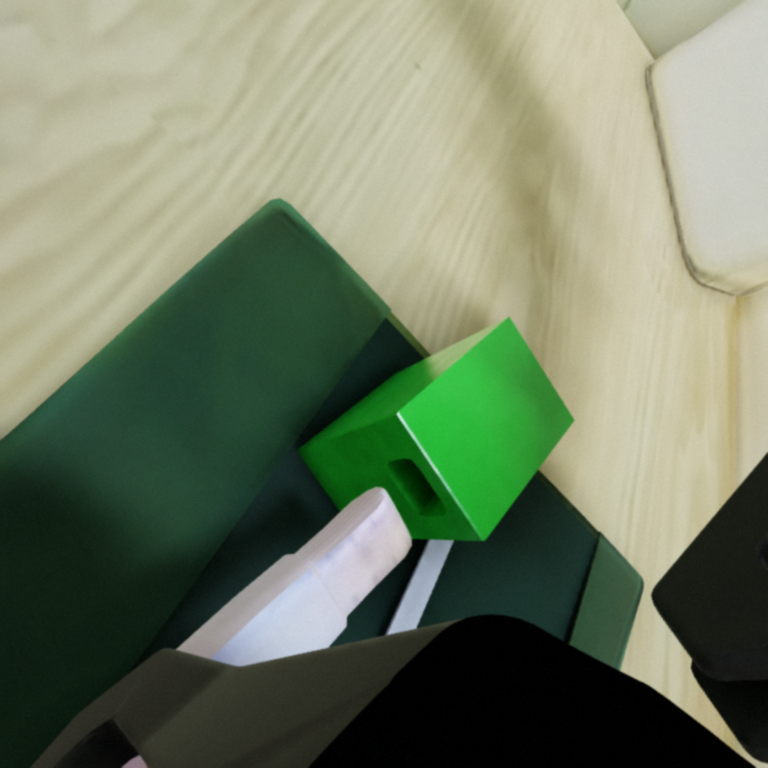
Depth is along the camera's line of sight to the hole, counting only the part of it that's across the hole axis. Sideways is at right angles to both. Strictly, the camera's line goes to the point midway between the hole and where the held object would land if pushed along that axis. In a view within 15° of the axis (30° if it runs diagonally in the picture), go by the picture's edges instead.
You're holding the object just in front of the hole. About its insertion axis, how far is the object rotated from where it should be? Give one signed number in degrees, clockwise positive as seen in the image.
+10.0°
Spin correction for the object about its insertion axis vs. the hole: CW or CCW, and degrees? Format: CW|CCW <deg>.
CCW 10.0
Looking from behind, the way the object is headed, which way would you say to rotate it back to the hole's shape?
Counterclockwise.
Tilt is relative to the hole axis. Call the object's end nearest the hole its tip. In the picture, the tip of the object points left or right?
right
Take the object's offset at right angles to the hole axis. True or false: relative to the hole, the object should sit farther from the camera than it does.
True
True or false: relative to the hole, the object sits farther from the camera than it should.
False
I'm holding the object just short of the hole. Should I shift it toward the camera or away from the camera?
I should shift it away from the camera.
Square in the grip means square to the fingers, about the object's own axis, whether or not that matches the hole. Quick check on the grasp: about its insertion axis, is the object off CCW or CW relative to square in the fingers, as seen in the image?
CW
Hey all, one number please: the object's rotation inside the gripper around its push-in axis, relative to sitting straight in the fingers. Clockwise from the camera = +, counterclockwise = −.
3.9°
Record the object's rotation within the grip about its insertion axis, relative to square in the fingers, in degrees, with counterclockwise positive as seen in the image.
-3.9°
